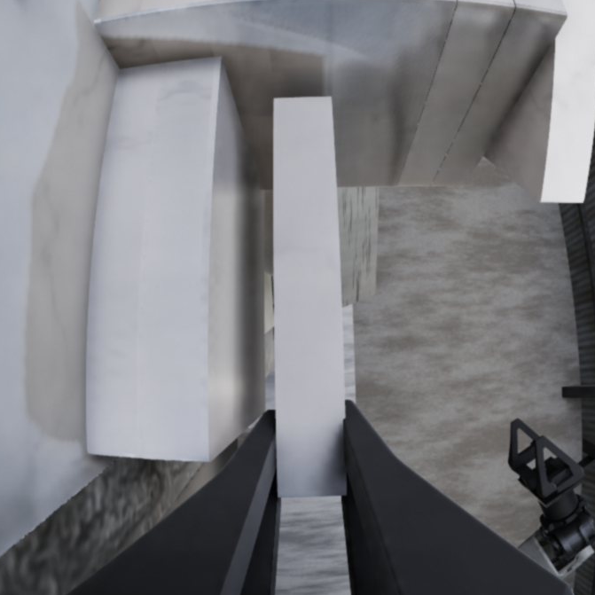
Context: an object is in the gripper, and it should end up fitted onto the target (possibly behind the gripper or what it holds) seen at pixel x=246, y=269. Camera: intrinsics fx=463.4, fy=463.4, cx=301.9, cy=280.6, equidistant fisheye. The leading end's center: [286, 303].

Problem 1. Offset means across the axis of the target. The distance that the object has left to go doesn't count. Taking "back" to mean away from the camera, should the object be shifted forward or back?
forward
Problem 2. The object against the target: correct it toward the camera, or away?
toward the camera
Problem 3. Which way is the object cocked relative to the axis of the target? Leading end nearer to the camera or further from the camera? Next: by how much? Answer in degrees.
Nearer, 0.8 degrees
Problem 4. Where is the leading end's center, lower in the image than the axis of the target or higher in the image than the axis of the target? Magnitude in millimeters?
Lower, 11.2 mm
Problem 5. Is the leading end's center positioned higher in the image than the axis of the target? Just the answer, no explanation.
No
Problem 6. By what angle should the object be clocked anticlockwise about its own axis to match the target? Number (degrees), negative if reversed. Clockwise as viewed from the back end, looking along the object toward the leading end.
0.6
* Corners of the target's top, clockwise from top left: [220, 36], [264, 182], [267, 413], [210, 465]
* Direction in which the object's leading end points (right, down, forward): [-1.00, 0.03, 0.02]
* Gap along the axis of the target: 12.1 mm
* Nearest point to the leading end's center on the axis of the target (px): [284, 268]
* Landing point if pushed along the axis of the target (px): [249, 304]
